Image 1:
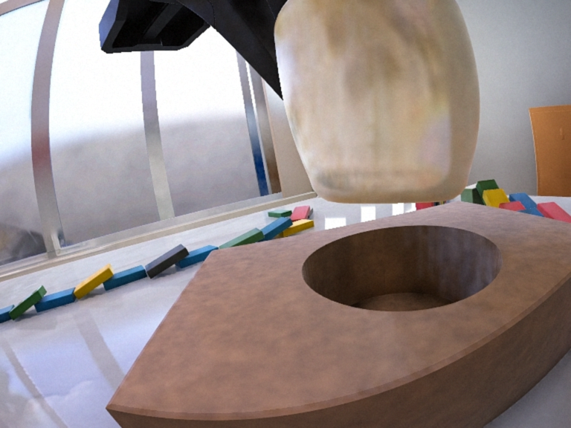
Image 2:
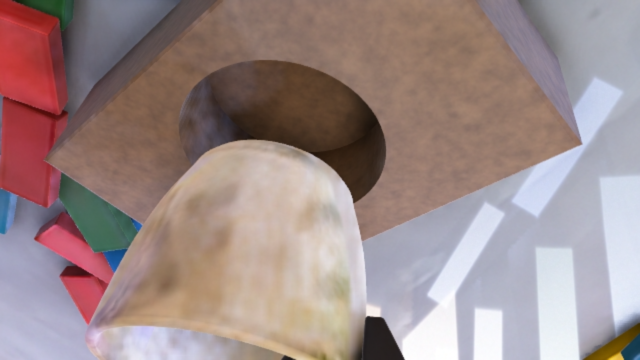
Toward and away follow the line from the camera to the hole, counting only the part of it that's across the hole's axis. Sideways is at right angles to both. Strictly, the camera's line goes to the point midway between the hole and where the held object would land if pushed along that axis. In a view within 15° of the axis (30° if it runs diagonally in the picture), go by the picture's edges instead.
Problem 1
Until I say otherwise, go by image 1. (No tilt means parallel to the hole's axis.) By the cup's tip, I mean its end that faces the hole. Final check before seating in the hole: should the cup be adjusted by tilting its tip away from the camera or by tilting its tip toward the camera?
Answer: It should be adjusted by tilting its tip 7.6° away from the camera.

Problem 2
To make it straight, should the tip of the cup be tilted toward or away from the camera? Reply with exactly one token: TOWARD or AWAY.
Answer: AWAY

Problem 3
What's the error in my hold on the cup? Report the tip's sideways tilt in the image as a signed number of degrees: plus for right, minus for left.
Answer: -4.9°

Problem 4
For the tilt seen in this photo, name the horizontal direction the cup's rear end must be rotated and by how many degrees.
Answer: Left, 4.9°

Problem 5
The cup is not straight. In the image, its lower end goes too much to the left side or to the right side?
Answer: left

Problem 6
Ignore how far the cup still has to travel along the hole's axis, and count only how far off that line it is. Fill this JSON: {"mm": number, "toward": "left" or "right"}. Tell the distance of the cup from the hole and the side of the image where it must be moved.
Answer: {"mm": 2, "toward": "right"}

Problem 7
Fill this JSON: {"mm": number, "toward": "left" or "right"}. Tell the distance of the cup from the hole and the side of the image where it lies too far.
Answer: {"mm": 2, "toward": "left"}

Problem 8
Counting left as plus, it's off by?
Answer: 2 mm

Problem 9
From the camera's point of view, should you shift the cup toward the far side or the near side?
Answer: The far side

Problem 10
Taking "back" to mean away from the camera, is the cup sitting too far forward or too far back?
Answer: too far forward

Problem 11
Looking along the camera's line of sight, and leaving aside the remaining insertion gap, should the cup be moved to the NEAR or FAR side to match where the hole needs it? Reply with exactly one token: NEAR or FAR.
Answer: FAR
